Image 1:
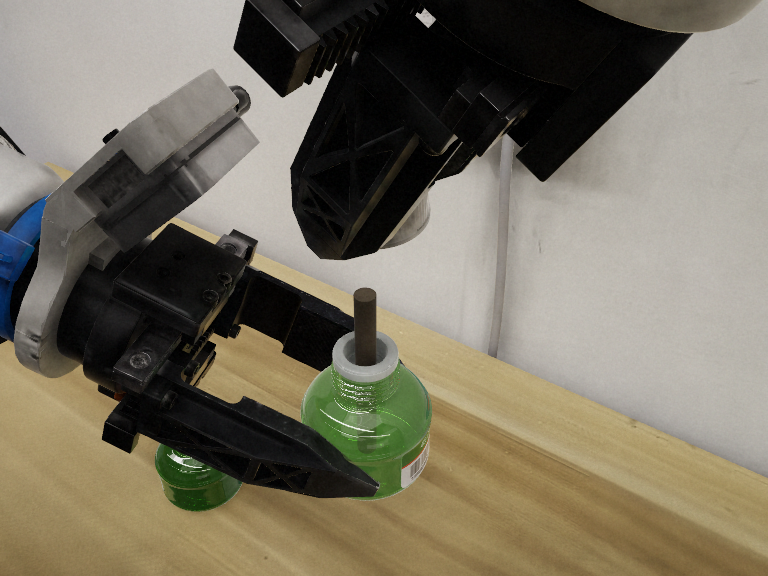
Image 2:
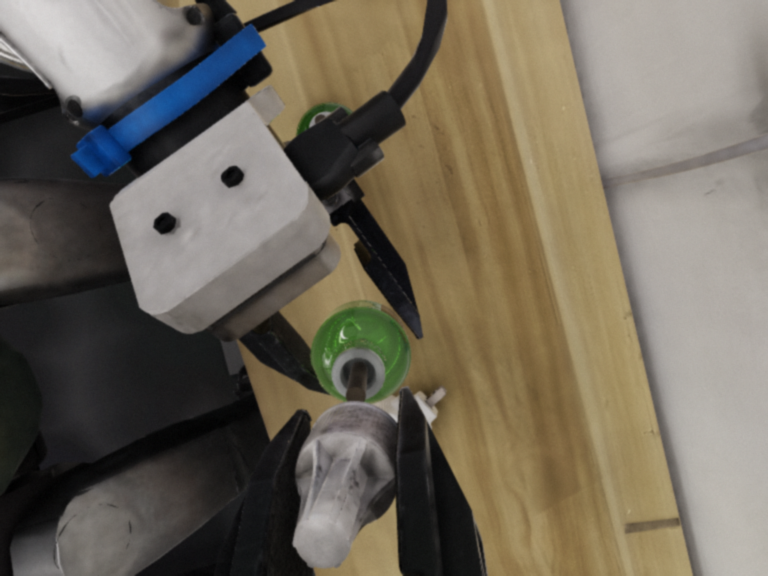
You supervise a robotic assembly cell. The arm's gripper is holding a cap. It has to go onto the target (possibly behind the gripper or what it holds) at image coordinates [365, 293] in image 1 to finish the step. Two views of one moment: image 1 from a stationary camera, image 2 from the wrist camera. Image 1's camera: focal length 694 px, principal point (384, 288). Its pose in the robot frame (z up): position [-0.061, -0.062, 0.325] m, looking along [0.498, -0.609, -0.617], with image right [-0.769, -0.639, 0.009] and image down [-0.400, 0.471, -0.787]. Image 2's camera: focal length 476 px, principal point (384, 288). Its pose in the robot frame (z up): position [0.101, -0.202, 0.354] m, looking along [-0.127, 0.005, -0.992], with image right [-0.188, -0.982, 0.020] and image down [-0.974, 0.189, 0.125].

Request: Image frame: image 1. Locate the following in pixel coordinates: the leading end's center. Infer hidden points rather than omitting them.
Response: (378, 215)
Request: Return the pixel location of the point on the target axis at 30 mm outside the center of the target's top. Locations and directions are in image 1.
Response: (364, 207)
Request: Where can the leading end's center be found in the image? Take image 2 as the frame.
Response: (357, 447)
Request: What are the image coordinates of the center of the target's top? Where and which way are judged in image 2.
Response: (355, 396)
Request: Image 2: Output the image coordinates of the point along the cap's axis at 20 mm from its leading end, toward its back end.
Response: (342, 487)
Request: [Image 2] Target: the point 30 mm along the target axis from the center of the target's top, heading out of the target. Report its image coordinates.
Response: (351, 433)
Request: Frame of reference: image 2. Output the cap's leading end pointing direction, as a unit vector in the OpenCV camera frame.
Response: [0.13, -0.16, 0.98]
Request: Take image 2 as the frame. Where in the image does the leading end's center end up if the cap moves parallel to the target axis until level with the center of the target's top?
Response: (360, 408)
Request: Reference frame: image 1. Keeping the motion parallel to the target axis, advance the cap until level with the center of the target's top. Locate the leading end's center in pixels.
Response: (378, 299)
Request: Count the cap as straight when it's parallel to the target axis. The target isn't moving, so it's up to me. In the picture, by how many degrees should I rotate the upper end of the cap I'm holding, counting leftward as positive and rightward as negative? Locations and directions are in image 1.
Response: -5°
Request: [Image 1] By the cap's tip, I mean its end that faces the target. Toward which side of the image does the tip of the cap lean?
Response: Right
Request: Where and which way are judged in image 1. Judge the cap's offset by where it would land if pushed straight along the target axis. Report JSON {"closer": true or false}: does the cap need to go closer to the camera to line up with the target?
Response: {"closer": false}
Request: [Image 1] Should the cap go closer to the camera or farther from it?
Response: Farther
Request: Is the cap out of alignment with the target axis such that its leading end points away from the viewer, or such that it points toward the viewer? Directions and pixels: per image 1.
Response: away
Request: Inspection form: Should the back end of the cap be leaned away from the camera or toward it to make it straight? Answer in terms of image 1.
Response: The back end should be leaned 7° away from the camera.
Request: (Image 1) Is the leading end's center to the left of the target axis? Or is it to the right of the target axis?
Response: right
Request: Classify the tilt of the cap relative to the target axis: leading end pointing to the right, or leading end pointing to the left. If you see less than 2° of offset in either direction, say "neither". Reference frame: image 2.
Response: right
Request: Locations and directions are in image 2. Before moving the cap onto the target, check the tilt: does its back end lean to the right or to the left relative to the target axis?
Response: left
